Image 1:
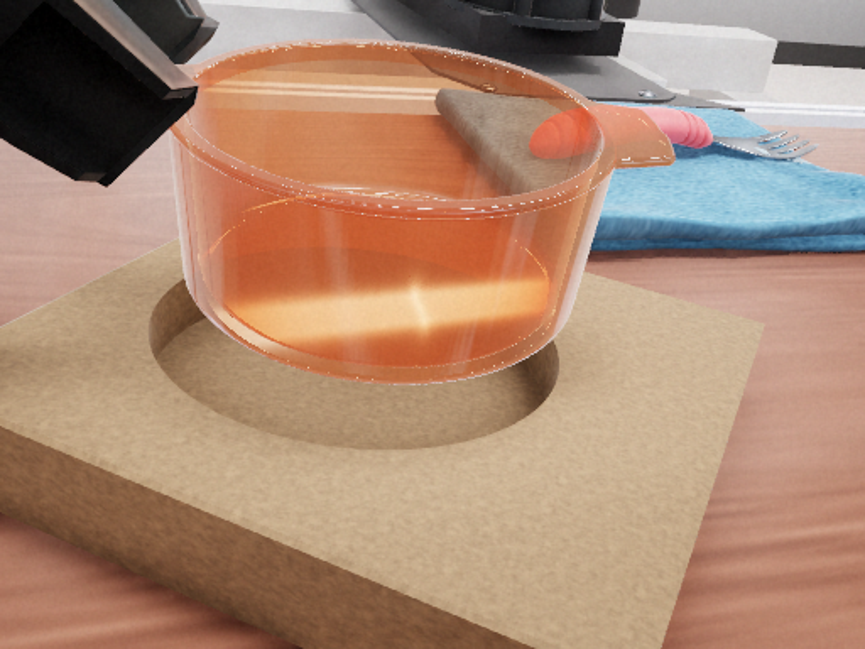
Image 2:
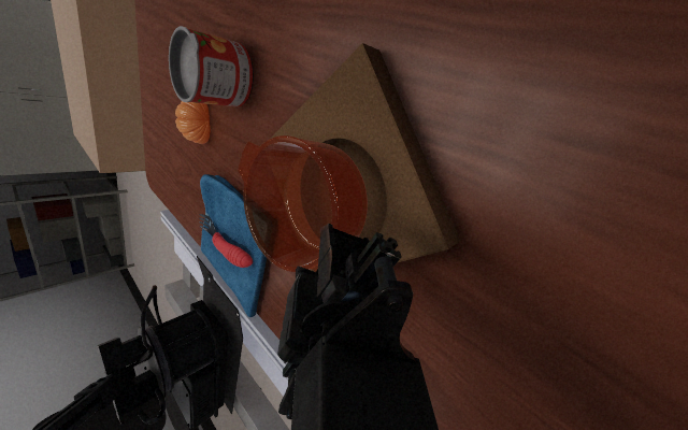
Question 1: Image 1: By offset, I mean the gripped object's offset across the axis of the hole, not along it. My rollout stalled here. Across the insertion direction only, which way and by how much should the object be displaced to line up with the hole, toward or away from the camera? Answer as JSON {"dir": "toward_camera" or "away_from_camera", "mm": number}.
{"dir": "toward_camera", "mm": 3.9}
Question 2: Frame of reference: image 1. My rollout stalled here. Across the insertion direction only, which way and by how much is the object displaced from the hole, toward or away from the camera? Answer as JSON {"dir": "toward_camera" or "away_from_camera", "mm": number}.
{"dir": "away_from_camera", "mm": 3.9}
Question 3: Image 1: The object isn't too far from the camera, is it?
Yes, it is.
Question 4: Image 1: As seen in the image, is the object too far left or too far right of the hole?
Too far right
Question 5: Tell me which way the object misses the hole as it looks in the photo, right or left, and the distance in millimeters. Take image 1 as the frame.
Right, 3.5 millimeters
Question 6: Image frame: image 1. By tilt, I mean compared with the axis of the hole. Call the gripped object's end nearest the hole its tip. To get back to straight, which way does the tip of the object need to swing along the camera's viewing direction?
Toward the camera
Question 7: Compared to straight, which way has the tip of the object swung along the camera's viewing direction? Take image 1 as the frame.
Away from the camera
